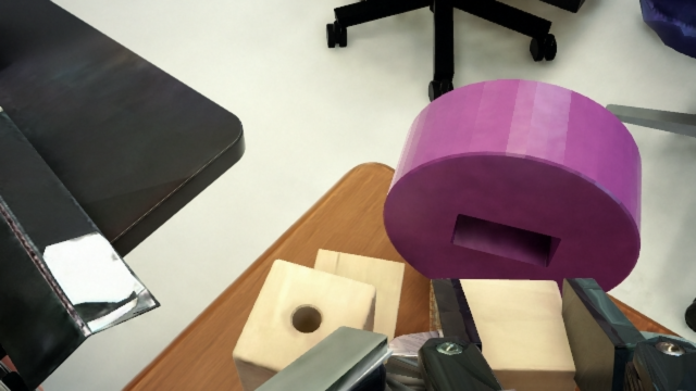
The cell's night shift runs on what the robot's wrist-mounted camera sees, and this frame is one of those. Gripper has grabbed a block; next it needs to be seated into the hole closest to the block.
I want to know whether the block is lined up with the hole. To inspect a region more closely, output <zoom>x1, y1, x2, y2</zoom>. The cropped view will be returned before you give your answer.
<zoom>360, 81, 670, 391</zoom>
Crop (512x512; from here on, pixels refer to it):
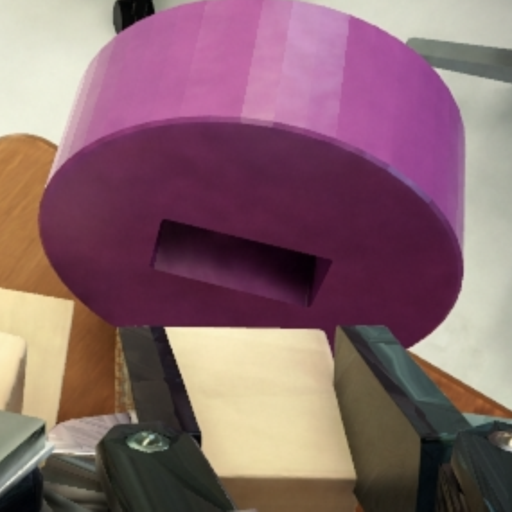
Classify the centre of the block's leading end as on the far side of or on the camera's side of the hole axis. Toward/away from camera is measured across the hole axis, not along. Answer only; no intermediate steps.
camera's side
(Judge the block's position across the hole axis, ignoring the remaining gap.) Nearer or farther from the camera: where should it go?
farther
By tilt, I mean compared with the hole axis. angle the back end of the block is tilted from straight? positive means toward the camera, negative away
+9°
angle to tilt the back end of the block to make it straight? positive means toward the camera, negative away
-9°
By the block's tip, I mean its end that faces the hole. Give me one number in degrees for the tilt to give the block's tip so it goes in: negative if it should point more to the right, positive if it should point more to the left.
-15°
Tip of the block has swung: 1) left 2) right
1
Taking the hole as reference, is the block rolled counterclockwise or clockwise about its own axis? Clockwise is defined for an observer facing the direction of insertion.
counterclockwise
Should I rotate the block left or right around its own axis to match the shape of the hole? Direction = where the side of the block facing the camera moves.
right
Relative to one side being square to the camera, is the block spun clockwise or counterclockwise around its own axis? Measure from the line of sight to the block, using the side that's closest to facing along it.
clockwise
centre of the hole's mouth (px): (237, 264)
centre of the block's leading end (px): (227, 354)
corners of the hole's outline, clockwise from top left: (161, 218), (333, 259), (309, 308), (148, 267)
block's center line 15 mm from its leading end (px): (241, 427)
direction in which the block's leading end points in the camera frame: [0.03, -0.66, 0.75]
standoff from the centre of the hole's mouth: 25.0 mm
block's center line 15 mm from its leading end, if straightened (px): (214, 433)
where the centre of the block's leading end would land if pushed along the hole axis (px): (247, 239)
